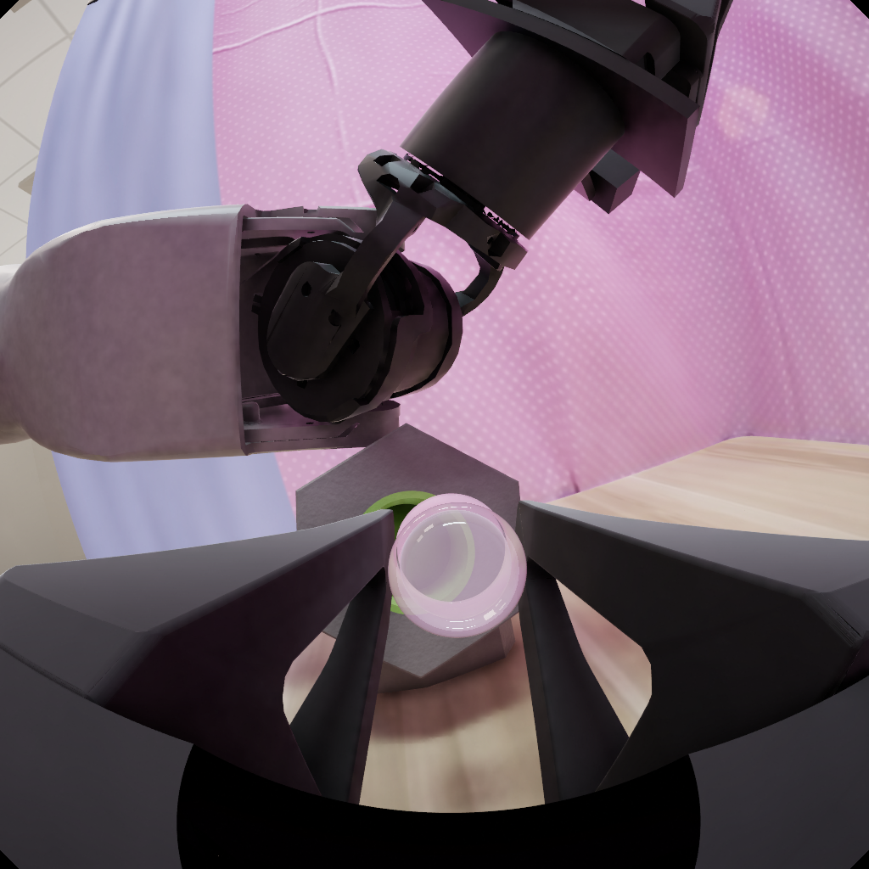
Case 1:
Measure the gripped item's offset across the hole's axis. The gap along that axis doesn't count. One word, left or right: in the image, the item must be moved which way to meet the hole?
left

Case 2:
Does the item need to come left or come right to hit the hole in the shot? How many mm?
Left, 11.2 mm

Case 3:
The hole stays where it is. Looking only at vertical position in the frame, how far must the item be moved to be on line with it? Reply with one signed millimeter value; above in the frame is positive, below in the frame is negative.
-1.5 mm

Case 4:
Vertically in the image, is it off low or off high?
High

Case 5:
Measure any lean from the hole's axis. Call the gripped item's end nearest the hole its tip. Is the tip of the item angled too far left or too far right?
Too far right
